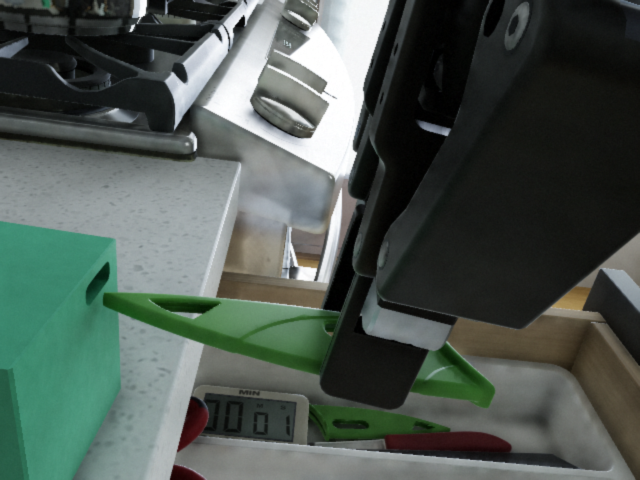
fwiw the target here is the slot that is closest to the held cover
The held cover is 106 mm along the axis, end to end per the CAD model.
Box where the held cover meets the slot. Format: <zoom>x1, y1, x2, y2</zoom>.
<zoom>50, 210, 280, 440</zoom>
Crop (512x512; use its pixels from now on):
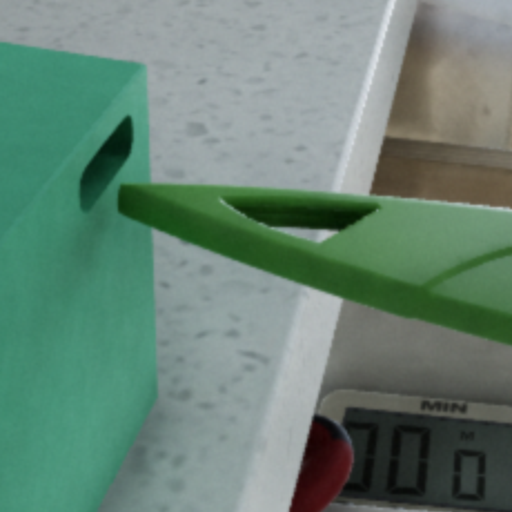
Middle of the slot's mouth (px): (107, 162)
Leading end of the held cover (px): (119, 198)
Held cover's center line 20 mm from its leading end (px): (283, 231)
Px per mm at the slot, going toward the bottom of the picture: 8.5
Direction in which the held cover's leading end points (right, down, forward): [-0.98, -0.20, -0.03]
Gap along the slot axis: 1 mm
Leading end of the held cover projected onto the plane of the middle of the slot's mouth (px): (109, 196)
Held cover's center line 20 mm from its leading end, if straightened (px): (284, 223)

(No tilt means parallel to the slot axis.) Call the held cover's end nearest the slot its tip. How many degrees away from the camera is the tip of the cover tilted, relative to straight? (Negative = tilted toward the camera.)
-2°

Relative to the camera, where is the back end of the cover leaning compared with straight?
Away from the camera

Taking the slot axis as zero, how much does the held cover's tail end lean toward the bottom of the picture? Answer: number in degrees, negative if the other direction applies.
3

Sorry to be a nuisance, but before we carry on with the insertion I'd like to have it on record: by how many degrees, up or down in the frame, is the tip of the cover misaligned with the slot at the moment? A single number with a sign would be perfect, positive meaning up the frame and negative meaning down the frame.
+3°

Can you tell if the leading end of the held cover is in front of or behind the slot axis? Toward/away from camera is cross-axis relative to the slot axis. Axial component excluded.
Behind

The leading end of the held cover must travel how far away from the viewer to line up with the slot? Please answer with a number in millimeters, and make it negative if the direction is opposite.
-3
